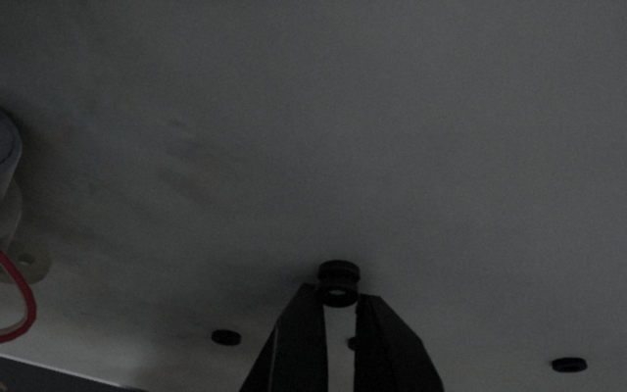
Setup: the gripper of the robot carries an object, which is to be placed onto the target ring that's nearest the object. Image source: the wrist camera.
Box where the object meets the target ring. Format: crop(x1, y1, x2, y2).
crop(300, 230, 400, 330)
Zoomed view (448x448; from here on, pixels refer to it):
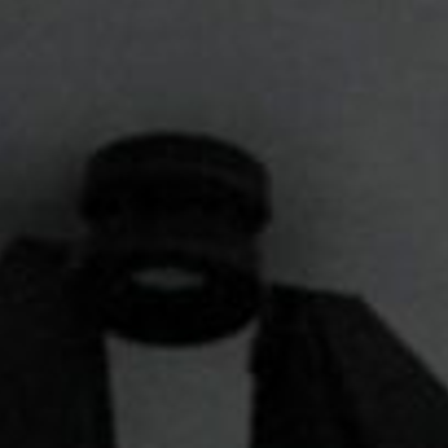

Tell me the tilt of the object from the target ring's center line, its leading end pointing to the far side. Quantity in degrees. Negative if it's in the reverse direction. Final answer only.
7

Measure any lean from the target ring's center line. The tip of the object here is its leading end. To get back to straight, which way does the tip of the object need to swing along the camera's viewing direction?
Toward the camera

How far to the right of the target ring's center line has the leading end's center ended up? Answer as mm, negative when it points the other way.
-0.2

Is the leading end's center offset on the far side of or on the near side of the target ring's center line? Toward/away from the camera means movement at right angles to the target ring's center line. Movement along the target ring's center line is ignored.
Far side

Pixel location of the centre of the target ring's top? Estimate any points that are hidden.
(174, 214)

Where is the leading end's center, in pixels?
(168, 261)

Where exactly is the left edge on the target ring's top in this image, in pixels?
(77, 209)

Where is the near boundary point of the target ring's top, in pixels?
(176, 168)

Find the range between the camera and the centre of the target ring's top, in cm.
9.2 cm

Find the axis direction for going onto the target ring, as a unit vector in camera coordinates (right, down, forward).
[0.08, -0.78, 0.62]

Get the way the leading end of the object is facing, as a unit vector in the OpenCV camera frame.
[0.06, -0.71, 0.71]

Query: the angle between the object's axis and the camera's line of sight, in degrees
58°

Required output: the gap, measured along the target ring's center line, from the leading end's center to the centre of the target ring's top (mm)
1.7 mm

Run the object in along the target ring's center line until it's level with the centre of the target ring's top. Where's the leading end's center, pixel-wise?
(169, 229)

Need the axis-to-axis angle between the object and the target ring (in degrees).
7°
